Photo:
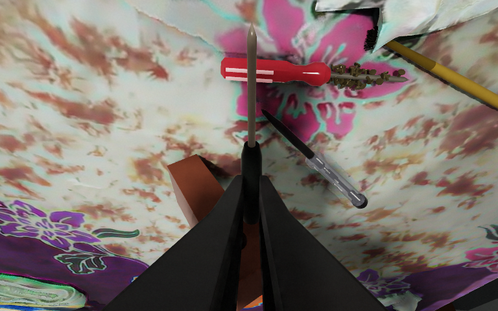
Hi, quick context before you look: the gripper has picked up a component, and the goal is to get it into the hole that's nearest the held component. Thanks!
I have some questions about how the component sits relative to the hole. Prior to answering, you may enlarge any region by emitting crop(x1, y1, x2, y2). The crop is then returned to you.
crop(180, 170, 300, 290)
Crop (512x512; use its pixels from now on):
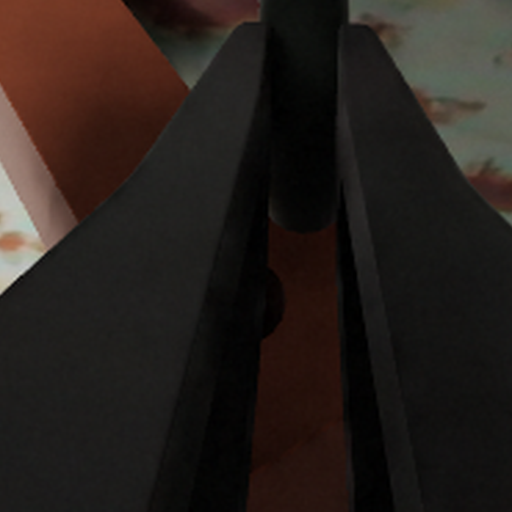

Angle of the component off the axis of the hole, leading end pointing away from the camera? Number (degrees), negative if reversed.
-1.1

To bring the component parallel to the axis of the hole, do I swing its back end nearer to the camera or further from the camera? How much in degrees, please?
1.1 deg nearer

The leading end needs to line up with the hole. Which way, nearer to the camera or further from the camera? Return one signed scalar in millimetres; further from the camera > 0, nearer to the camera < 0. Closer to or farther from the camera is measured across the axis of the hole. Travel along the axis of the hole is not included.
+2

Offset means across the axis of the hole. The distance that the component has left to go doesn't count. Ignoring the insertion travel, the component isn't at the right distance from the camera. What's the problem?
It's too close to the camera.

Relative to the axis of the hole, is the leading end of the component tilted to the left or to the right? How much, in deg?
1.0 deg right

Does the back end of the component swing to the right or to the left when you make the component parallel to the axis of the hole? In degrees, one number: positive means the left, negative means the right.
-1.0
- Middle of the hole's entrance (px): (237, 300)
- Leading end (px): (304, 208)
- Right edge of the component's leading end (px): (340, 207)
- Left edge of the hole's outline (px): (188, 301)
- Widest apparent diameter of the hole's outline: 98 px
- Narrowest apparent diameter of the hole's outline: 88 px
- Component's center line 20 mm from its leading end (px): (304, 101)
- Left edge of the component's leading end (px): (267, 208)
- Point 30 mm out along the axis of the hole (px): (231, 172)
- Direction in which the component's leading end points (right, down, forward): [0.01, 0.73, 0.68]
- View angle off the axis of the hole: 28.6 deg
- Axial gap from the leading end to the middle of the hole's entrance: 25 mm
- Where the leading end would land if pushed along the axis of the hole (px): (300, 312)
